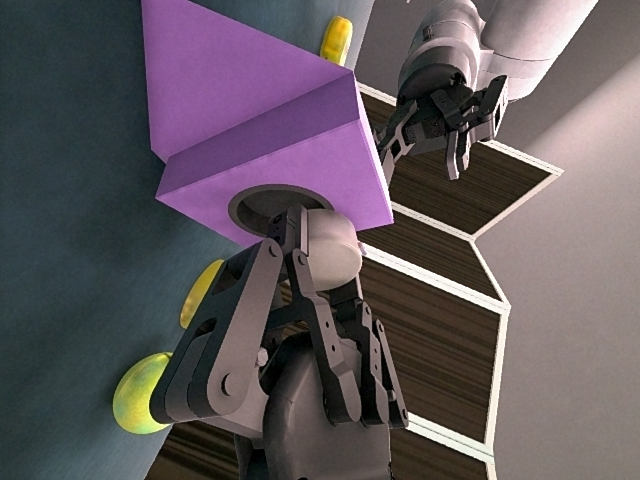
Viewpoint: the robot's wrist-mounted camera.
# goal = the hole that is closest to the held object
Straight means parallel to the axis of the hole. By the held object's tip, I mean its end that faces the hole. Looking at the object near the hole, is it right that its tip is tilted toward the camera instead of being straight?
No
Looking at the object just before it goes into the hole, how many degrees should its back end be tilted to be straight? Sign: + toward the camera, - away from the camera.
-17.1°
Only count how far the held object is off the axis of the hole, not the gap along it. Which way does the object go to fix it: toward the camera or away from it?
Toward the camera, 13.9 mm.
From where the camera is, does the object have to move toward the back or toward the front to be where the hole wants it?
front
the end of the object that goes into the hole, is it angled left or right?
left
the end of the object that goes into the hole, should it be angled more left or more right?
right
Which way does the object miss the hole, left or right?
right
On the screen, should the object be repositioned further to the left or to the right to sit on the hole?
It should be repositioned further to the left.
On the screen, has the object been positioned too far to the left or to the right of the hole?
It has been positioned too far to the right.
